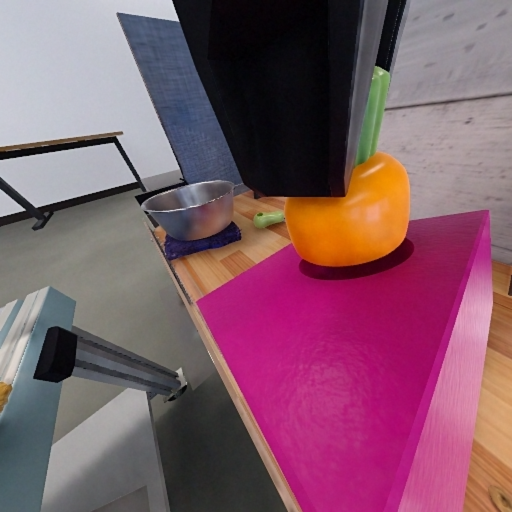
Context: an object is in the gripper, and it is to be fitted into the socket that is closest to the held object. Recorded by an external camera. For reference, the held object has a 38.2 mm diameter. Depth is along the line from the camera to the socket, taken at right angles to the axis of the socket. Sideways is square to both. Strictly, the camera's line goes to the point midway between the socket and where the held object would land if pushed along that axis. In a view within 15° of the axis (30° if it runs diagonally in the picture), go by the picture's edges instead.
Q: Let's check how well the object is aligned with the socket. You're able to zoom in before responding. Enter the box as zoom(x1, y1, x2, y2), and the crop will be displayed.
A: zoom(280, 130, 490, 340)
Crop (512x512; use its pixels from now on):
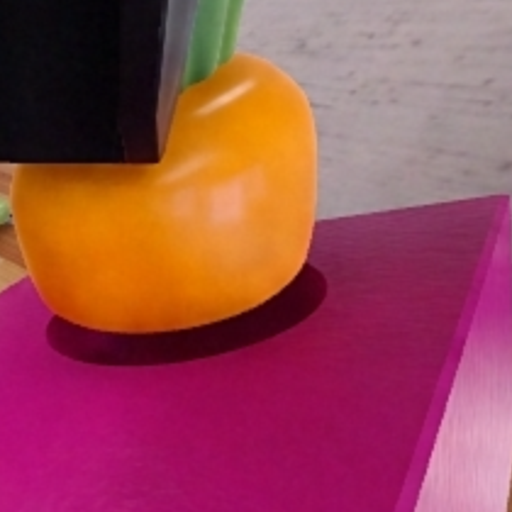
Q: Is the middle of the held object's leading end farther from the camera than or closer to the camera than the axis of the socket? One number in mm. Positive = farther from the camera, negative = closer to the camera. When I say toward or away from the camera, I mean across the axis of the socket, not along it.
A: 0.8
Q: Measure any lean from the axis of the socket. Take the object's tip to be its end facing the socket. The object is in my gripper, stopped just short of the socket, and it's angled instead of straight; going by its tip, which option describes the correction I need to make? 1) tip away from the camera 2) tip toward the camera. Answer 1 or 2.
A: 2
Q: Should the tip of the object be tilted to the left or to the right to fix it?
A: The tip should be tilted to the right.
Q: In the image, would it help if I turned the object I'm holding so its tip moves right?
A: Yes
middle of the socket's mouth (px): (161, 302)
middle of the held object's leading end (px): (151, 261)
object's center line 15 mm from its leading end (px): (135, 174)
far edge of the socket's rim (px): (152, 267)
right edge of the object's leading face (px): (303, 228)
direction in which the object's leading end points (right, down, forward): [0.42, 0.78, 0.46]
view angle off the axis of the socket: 67°
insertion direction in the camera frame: [0.39, 0.89, 0.23]
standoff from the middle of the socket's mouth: 7.3 mm
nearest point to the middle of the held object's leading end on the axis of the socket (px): (150, 262)
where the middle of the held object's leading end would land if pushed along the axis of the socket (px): (162, 300)
